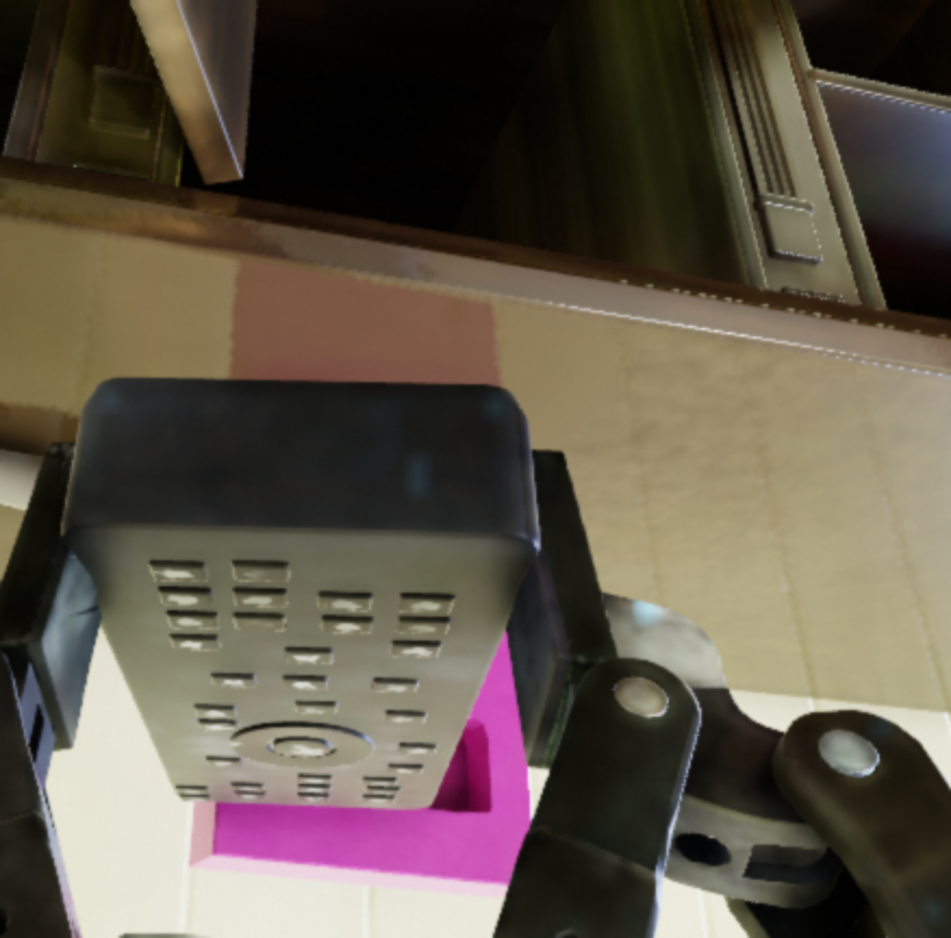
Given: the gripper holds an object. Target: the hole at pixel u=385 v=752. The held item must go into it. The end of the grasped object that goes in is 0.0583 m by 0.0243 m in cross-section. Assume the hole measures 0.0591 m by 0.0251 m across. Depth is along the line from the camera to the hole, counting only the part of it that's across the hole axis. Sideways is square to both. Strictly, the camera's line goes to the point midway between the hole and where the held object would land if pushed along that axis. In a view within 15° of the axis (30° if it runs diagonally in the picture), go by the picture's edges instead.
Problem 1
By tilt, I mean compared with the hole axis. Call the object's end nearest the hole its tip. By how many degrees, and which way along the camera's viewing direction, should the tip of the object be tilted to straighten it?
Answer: 16.3° toward the camera
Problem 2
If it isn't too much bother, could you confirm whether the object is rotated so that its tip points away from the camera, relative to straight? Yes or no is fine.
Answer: Yes
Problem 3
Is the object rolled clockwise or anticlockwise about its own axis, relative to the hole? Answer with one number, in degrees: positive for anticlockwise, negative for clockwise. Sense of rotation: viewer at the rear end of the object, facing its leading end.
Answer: -0.2
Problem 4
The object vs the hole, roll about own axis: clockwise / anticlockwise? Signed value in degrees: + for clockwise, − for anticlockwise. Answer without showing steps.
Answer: 0.2
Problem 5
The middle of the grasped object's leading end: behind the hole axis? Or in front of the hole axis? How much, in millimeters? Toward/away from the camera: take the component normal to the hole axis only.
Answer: 24.6 mm in front
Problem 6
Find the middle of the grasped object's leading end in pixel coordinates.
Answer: (304, 758)
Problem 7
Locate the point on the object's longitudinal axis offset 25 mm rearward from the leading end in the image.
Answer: (304, 725)
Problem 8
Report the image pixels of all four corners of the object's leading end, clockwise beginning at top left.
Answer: (193, 707), (419, 715), (422, 811), (185, 802)
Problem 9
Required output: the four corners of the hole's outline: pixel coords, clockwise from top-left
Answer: (276, 687), (487, 718), (492, 816), (271, 789)
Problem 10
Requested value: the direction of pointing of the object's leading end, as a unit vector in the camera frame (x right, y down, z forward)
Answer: [0.02, 0.52, 0.85]
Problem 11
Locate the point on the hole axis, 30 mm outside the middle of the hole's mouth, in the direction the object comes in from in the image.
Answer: (439, 722)
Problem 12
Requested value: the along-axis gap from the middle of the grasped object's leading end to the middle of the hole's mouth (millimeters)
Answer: 10.2
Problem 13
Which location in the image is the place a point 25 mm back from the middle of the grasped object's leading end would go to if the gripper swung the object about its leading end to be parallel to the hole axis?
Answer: (345, 732)
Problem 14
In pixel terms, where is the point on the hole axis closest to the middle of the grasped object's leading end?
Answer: (402, 742)
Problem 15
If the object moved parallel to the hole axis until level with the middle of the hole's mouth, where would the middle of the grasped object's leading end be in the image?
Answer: (290, 767)
